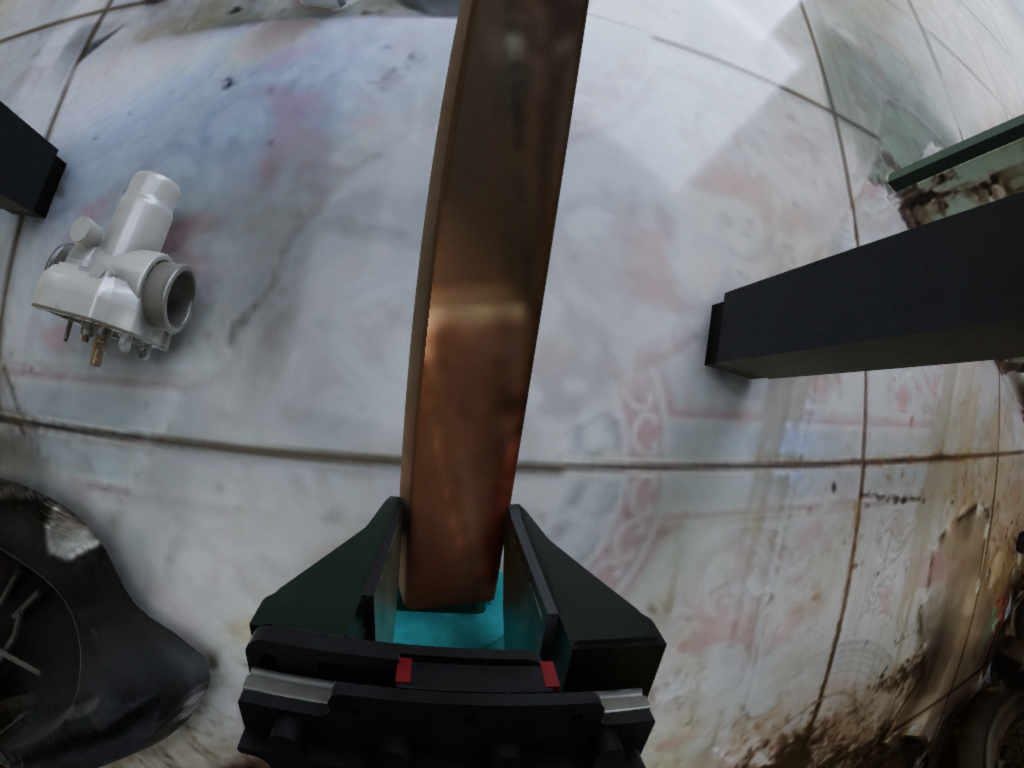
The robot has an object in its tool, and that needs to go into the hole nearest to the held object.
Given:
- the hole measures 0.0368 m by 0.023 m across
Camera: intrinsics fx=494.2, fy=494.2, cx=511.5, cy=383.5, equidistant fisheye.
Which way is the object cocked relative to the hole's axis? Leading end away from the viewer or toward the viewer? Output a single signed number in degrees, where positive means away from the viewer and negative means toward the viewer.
1
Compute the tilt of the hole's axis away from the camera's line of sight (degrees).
49 deg
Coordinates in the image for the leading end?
[445, 587]
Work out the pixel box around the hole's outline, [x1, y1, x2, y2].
[389, 572, 486, 614]
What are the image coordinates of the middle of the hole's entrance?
[437, 593]
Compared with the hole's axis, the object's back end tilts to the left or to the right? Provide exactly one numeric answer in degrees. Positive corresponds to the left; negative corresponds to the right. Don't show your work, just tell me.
0
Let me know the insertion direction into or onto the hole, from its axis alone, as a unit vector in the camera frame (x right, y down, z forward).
[-0.14, 0.95, 0.27]
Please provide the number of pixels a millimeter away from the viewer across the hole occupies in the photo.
1.6
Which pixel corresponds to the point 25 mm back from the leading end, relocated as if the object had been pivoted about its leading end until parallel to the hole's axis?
[449, 535]
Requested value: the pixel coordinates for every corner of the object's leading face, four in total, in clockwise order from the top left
[395, 572], [479, 565], [497, 600], [405, 610]
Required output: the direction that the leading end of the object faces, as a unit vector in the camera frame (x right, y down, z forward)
[-0.14, 0.95, 0.29]
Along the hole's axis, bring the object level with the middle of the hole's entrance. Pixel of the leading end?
[444, 593]
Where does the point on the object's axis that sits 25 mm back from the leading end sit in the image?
[450, 536]
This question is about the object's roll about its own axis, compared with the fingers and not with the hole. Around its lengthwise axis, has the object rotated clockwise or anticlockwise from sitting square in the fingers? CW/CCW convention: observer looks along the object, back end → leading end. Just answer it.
anticlockwise
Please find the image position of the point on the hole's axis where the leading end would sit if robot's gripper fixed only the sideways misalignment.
[438, 587]
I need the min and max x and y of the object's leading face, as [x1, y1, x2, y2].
[395, 565, 497, 610]
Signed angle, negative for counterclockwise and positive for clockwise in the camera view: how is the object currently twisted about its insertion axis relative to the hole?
-12°
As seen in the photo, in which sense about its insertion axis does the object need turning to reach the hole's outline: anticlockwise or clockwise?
clockwise
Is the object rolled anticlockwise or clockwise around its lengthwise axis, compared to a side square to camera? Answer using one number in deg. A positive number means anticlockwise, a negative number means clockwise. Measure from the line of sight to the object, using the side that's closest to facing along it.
18
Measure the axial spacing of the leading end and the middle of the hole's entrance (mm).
3.2 mm
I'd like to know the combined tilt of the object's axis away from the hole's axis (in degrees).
1 deg
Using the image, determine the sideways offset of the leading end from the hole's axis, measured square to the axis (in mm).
2.8 mm
